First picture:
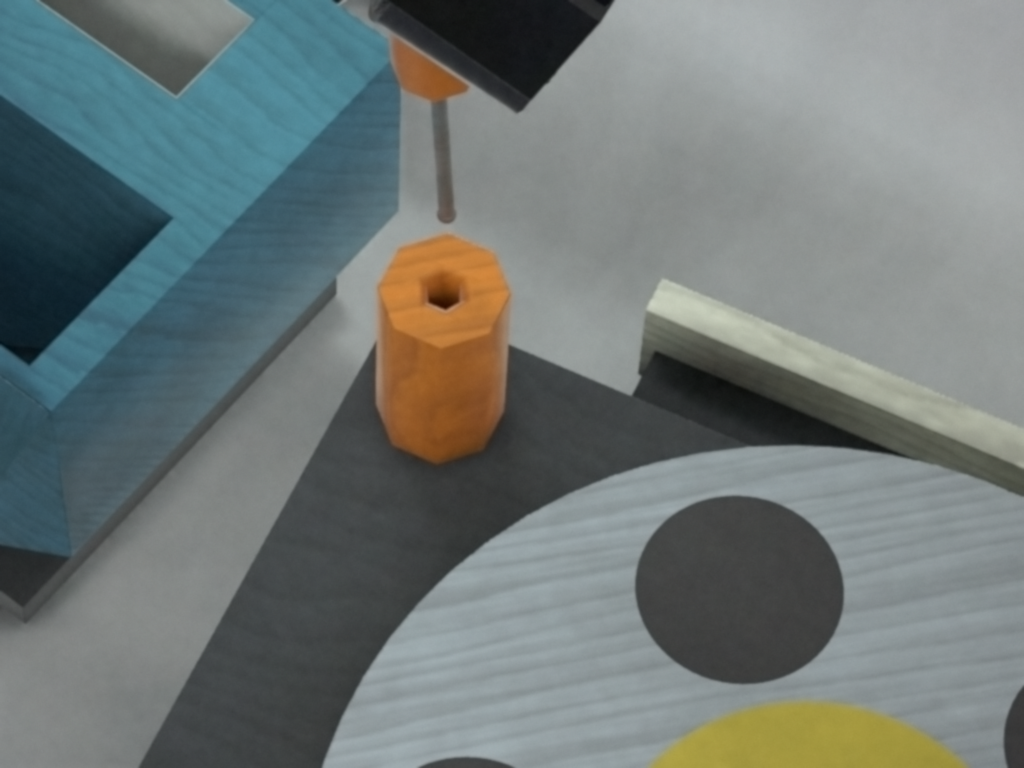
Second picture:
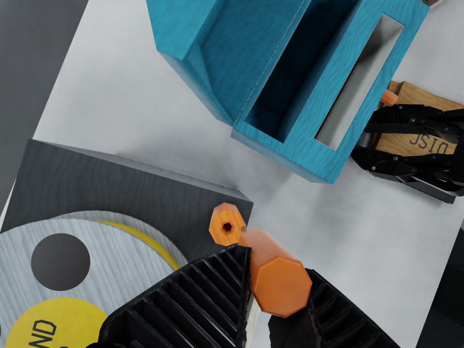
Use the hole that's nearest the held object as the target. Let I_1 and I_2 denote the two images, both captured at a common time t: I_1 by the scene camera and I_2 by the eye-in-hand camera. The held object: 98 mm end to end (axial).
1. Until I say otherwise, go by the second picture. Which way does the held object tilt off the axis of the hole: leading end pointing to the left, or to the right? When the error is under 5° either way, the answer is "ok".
ok
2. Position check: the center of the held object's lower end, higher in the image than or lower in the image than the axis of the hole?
higher
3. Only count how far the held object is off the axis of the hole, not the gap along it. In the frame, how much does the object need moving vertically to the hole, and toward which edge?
1.2 mm, toward the bottom edge
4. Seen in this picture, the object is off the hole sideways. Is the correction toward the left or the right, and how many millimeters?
Toward the left, 9.4 mm
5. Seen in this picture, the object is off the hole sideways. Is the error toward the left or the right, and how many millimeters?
Toward the right, 9.4 mm
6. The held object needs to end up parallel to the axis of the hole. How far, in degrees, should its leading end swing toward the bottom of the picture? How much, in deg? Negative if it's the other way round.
-3
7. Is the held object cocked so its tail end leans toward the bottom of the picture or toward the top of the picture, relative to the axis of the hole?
up
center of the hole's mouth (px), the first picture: (444, 289)
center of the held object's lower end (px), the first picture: (447, 219)
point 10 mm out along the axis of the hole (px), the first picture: (445, 261)
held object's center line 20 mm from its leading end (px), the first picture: (442, 158)
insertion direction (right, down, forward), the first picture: [-0.03, 0.48, 0.88]
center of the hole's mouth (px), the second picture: (227, 228)
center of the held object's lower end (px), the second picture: (243, 228)
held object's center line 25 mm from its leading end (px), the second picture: (248, 236)
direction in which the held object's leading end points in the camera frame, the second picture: [-0.05, 0.06, 1.00]
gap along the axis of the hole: 8.4 mm
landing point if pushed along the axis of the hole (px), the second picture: (242, 226)
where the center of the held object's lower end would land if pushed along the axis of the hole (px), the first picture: (446, 243)
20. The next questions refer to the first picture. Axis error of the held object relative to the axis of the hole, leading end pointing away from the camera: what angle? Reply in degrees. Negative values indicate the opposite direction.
-1
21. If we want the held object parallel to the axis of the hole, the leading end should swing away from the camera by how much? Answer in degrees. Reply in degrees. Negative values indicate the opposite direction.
1
